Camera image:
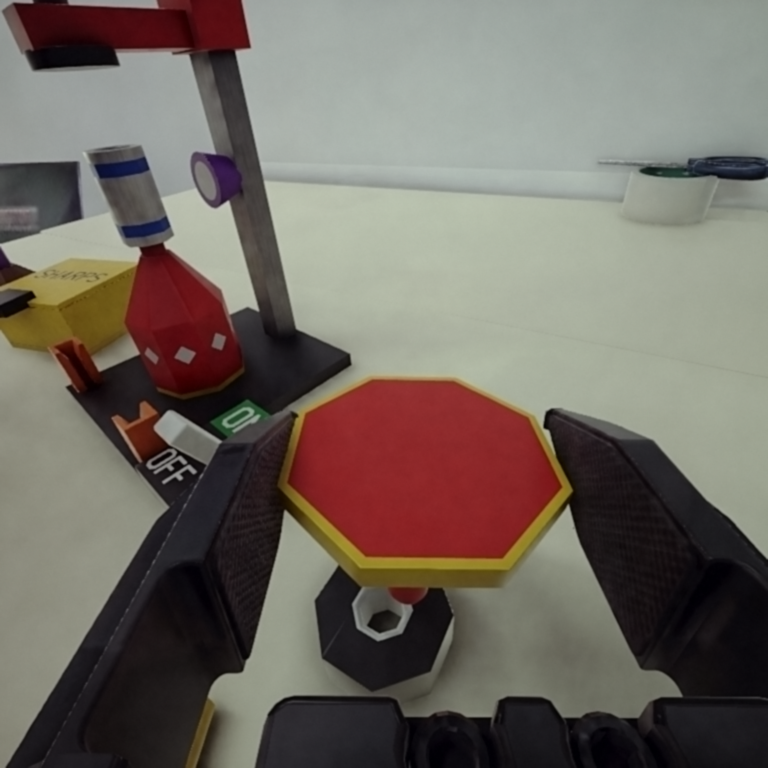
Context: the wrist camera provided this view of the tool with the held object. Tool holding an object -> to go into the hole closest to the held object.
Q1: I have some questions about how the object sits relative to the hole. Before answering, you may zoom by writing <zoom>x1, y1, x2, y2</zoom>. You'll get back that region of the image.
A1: <zoom>320, 480, 510, 670</zoom>
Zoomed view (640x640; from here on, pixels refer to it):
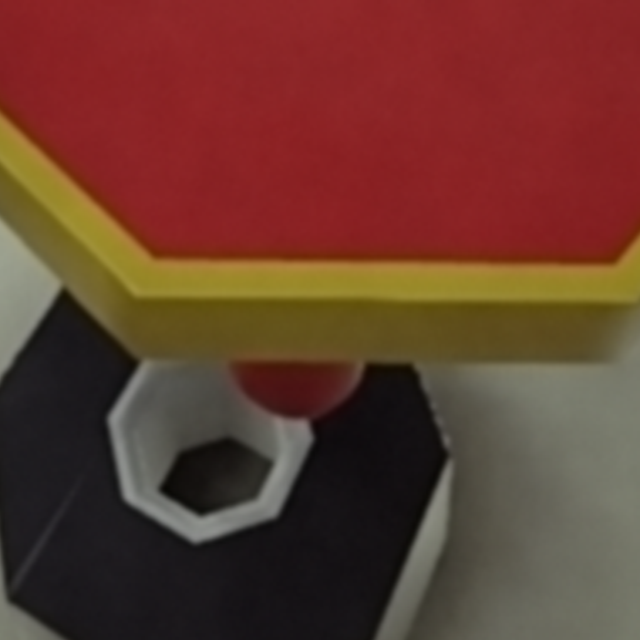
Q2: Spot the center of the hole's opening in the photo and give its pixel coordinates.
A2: (209, 428)
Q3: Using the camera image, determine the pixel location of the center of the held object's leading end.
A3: (292, 364)
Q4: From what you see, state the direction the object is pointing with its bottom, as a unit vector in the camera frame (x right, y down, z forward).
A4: [-0.03, 0.84, 0.55]
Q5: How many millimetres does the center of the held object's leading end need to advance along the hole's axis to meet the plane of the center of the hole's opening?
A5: 14.0 mm
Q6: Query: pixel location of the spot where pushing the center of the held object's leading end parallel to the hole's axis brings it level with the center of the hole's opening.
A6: (296, 434)
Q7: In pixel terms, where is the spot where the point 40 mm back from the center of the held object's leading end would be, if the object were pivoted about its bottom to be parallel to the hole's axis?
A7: (276, 100)
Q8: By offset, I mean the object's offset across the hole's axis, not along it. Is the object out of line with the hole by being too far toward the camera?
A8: Yes
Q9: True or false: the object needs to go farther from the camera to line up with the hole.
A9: True
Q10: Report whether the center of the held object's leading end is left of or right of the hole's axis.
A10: Right
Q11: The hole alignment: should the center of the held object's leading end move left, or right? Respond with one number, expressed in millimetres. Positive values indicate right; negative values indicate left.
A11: -8.5
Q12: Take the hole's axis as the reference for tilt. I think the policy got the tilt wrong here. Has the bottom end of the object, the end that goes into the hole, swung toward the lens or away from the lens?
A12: toward
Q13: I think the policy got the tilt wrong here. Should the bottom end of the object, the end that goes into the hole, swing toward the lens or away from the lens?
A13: away
